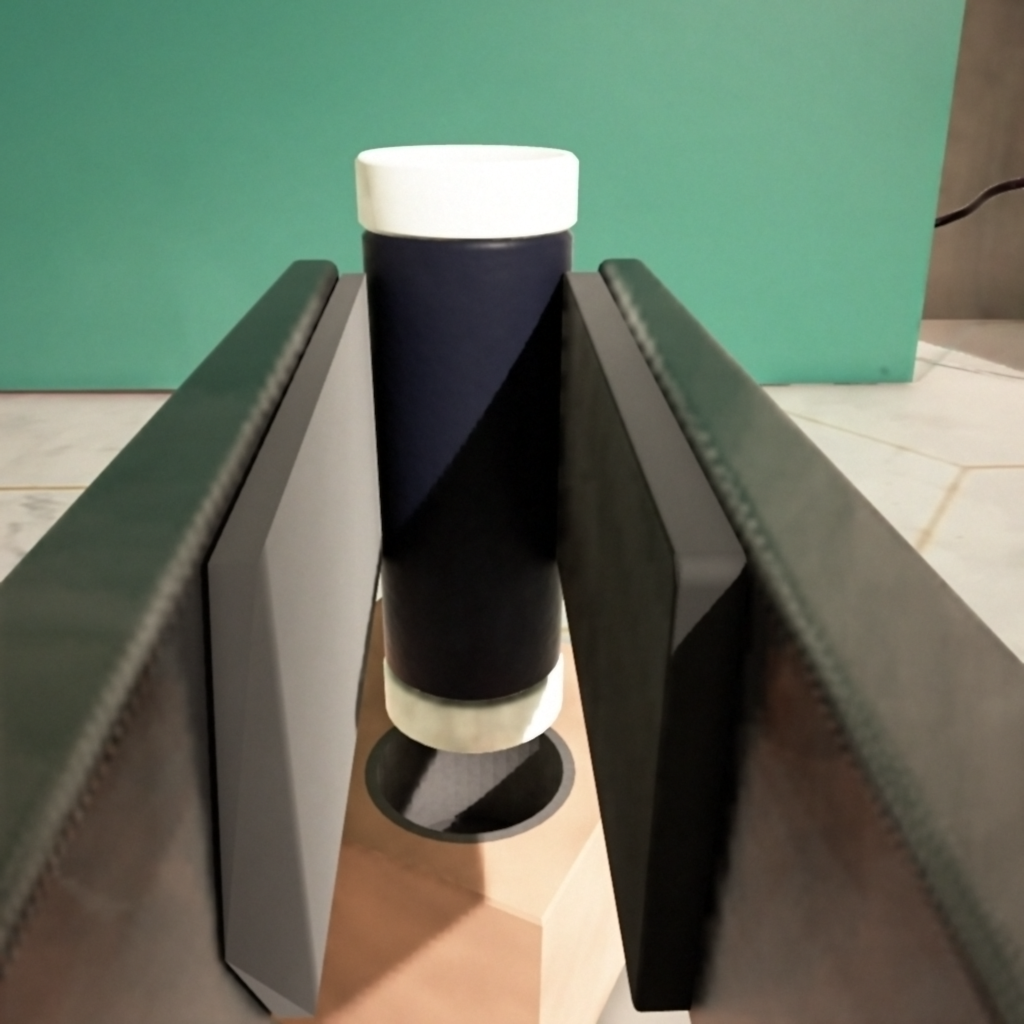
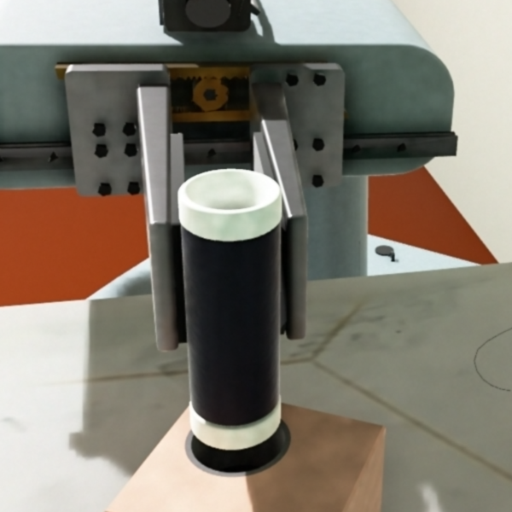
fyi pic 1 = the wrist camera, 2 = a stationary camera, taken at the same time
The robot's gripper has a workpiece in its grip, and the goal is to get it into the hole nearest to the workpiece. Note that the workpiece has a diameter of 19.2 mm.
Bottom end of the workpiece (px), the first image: [474, 700]
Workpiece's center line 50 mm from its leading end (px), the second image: [231, 221]
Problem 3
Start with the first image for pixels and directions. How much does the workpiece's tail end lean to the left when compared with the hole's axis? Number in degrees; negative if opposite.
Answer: 0
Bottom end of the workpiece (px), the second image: [236, 420]
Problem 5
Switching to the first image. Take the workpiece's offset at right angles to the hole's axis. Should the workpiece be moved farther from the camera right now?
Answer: No
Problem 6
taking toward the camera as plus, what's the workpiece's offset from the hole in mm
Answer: -2.1 mm
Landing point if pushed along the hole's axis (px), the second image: [237, 446]
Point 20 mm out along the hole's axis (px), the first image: [469, 612]
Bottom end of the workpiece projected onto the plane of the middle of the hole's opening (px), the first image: [474, 754]
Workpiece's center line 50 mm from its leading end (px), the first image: [468, 235]
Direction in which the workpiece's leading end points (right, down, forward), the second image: [-0.08, 0.88, 0.46]
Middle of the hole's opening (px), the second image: [238, 440]
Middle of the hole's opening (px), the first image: [470, 766]
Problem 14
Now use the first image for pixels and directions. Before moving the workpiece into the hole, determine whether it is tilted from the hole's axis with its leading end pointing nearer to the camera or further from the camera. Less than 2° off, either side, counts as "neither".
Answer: neither
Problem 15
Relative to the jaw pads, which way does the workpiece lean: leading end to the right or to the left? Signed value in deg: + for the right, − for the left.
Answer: 0
